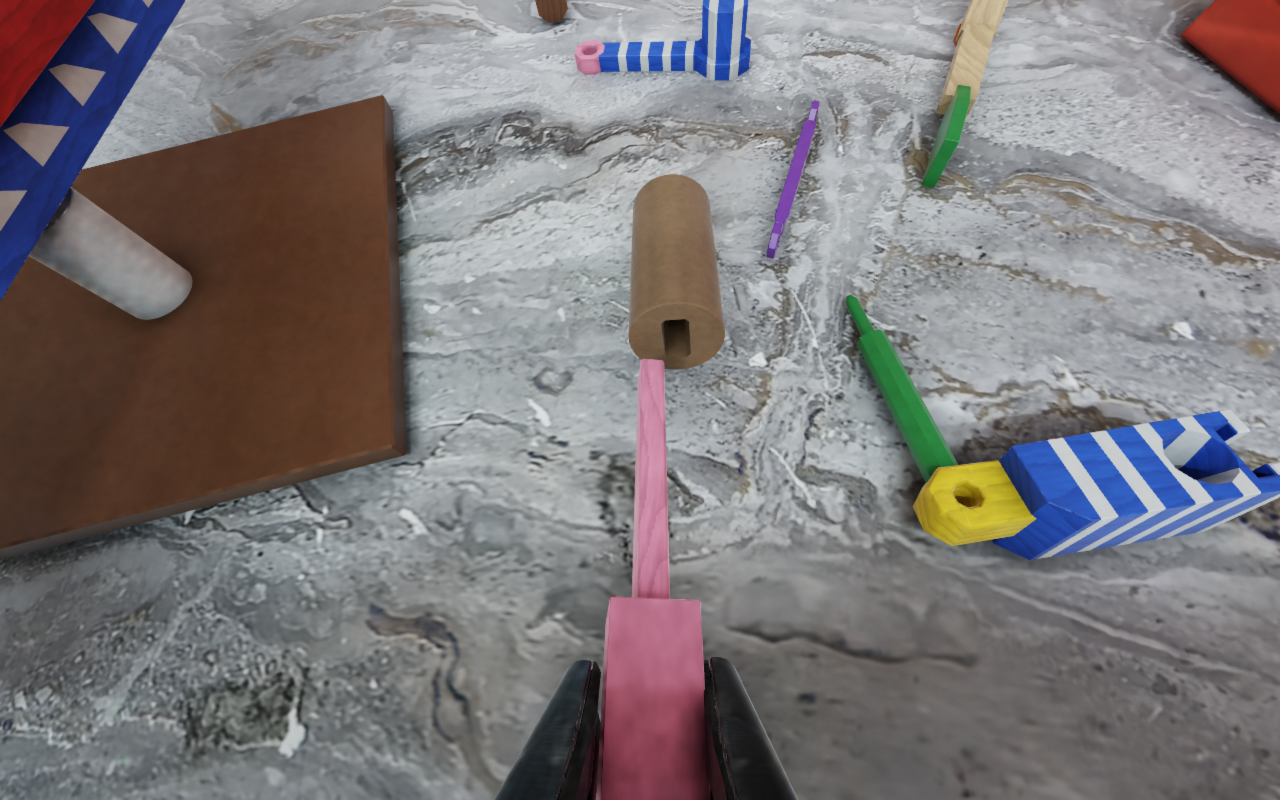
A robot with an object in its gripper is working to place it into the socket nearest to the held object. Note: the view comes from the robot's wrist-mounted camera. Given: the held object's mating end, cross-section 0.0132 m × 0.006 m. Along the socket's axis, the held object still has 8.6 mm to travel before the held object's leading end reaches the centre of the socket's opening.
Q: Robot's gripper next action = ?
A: Turn the object 12 degrees anticlockwise, as seen from its rear end. Move the object 0.007 m to the right and 0.002 m nearer to the camera. Then slide it straight in.
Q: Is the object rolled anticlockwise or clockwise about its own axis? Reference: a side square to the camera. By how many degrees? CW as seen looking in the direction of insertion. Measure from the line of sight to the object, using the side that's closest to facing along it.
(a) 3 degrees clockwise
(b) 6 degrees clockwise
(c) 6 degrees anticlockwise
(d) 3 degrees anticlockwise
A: b
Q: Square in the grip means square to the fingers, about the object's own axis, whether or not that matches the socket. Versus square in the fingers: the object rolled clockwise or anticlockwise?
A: clockwise
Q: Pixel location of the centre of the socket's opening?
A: (676, 339)
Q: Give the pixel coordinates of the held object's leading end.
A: (650, 369)
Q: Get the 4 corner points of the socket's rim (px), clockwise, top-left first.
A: (661, 320), (689, 318), (690, 356), (664, 357)
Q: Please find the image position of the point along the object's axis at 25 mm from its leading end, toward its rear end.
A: (650, 452)
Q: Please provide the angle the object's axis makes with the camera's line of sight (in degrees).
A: 50
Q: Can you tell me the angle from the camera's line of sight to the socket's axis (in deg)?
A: 47
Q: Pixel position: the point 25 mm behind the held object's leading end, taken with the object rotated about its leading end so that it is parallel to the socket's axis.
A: (650, 452)
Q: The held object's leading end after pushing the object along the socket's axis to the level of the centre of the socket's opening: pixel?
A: (650, 344)
